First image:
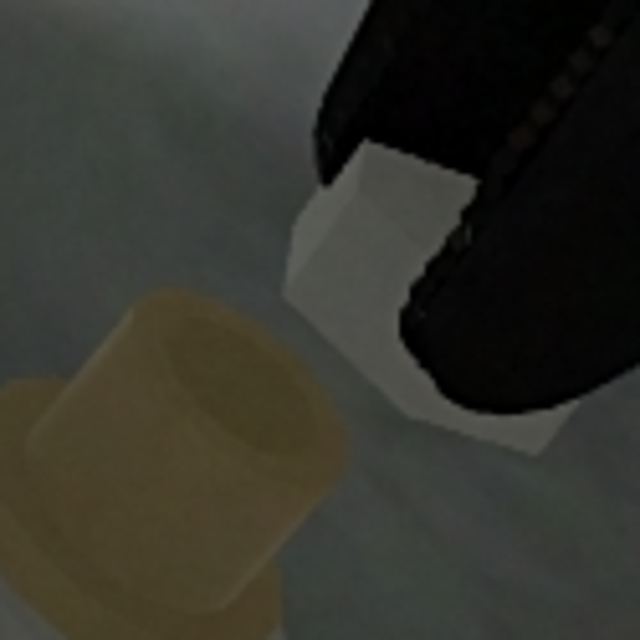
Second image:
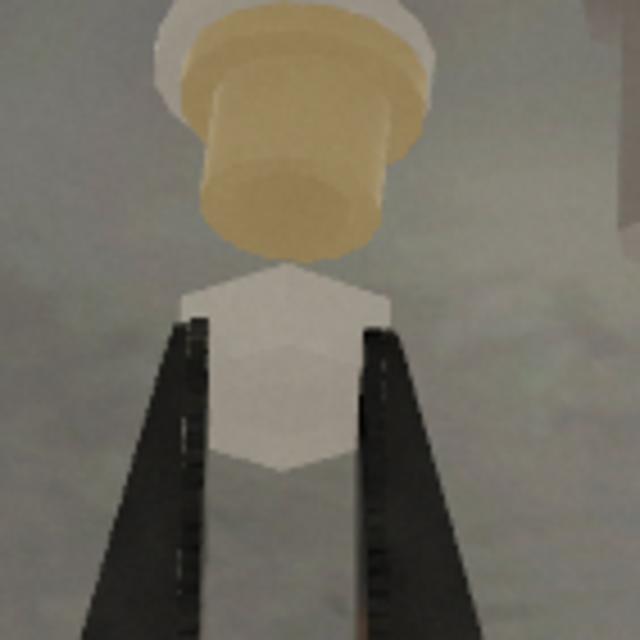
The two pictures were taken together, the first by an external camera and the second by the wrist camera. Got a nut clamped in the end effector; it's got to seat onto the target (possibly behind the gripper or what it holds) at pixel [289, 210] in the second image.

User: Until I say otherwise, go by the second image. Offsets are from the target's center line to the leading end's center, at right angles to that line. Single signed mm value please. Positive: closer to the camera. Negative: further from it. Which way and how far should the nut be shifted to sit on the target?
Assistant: 5.2
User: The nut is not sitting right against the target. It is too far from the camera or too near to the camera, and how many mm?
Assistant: Too far from the camera, by 5.2 mm.
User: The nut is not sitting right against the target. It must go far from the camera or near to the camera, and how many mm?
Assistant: Near to the camera, by 5.2 mm.
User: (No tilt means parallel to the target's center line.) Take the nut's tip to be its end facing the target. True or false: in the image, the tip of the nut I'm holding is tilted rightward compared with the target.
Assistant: False
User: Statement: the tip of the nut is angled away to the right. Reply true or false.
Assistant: false
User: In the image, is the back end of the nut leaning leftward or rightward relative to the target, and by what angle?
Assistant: Rightward, 5°
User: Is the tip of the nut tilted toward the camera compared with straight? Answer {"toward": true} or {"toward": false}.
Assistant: {"toward": false}
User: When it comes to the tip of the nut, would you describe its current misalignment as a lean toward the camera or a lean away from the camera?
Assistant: Away
